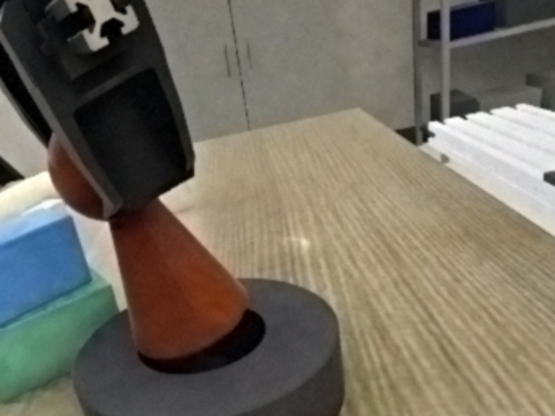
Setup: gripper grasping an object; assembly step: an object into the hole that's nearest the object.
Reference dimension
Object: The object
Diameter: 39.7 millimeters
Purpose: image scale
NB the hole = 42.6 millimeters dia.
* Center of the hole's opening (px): (200,336)
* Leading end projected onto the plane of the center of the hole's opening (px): (195,335)
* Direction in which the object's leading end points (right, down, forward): [0.42, 0.77, 0.47]
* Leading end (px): (191,320)

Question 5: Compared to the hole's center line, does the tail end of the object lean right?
No

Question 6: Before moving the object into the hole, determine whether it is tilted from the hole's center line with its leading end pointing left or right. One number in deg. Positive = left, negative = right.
-13
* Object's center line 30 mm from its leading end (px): (150,242)
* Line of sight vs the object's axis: 60°
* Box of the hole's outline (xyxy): [137, 304, 265, 374]

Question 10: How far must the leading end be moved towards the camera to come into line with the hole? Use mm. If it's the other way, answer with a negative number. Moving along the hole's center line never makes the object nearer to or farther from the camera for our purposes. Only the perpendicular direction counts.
+1.2
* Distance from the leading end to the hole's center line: 2.0 mm
